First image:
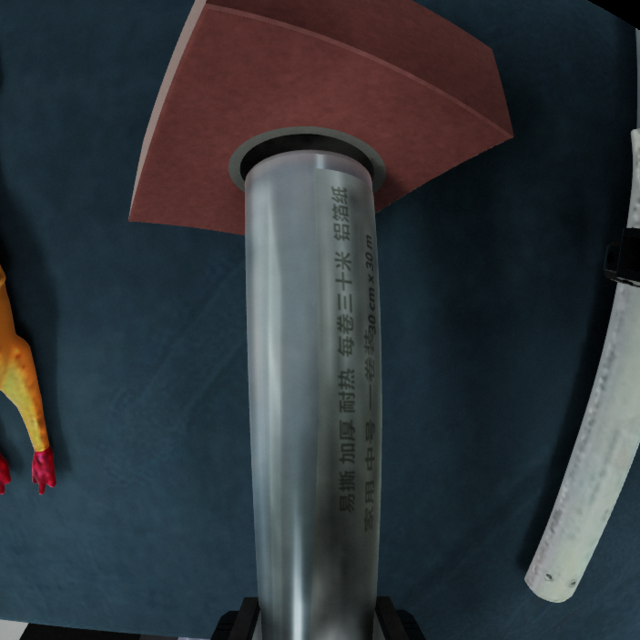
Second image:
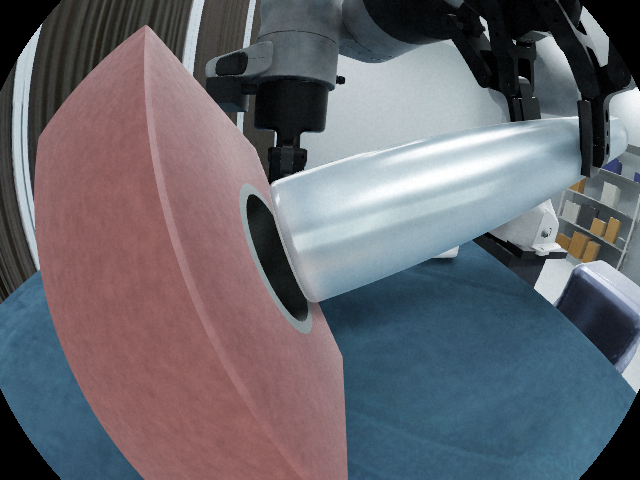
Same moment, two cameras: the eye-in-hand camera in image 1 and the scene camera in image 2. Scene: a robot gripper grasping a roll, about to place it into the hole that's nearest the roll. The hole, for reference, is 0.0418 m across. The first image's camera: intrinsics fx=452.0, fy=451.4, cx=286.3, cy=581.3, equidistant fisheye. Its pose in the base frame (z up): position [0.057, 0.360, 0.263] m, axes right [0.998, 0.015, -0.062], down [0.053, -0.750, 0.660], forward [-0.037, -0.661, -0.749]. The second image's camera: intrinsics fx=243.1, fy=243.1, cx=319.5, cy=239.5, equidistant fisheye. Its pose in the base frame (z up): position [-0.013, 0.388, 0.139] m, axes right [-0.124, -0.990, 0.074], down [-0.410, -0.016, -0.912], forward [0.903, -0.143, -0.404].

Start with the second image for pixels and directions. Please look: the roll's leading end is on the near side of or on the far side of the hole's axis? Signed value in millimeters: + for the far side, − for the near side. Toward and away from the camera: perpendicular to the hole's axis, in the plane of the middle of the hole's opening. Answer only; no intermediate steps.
-1

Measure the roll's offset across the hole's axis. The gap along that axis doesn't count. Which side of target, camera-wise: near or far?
Near.

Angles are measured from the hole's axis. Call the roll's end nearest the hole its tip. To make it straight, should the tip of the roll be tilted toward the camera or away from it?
The tip should be tilted 6° away from the camera.

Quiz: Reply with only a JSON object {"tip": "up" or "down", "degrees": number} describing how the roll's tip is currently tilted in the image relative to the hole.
{"tip": "up", "degrees": 4}
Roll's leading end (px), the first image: [308, 177]
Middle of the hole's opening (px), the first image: [307, 172]
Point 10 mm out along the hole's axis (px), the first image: [306, 195]
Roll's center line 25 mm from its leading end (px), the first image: [310, 243]
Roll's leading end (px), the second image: [288, 244]
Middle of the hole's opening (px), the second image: [280, 256]
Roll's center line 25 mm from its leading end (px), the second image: [365, 217]
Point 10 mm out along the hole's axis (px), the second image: [310, 244]
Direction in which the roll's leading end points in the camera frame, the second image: [-0.94, 0.33, -0.05]
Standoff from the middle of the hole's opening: 4 mm
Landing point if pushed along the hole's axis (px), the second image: [276, 249]
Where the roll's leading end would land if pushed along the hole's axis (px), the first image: [308, 168]
